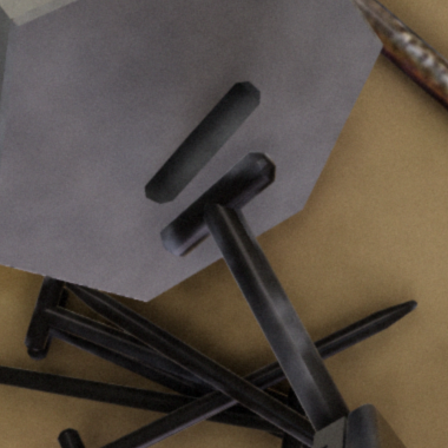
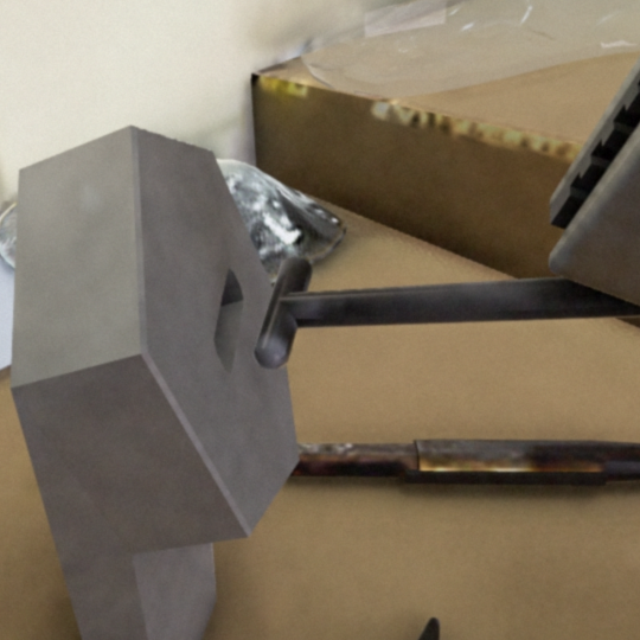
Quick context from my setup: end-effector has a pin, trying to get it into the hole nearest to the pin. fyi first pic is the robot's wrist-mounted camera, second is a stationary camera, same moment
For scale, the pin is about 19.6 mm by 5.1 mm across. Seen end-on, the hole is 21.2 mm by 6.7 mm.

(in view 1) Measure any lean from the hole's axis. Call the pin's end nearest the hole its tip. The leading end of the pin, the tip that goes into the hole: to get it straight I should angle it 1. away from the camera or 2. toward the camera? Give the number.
1

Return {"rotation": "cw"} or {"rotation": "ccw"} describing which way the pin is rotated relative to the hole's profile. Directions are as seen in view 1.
{"rotation": "ccw"}

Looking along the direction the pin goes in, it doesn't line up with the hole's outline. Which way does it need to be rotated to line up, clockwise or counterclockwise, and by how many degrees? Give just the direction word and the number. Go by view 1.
clockwise 9
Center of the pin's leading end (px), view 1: (209, 191)
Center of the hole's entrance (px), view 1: (202, 144)
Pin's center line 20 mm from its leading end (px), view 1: (277, 318)
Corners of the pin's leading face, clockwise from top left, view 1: (150, 232), (251, 142), (270, 148), (172, 234)
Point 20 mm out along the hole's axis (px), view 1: (286, 243)
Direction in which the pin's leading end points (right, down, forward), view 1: [-0.48, -0.86, 0.19]
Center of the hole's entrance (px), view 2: (229, 318)
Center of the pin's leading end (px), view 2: (268, 311)
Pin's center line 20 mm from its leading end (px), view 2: (413, 305)
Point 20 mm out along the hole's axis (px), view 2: (361, 282)
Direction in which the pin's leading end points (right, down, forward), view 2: [-0.88, 0.03, 0.48]
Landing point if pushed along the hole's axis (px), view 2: (224, 323)
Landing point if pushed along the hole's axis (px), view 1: (182, 158)
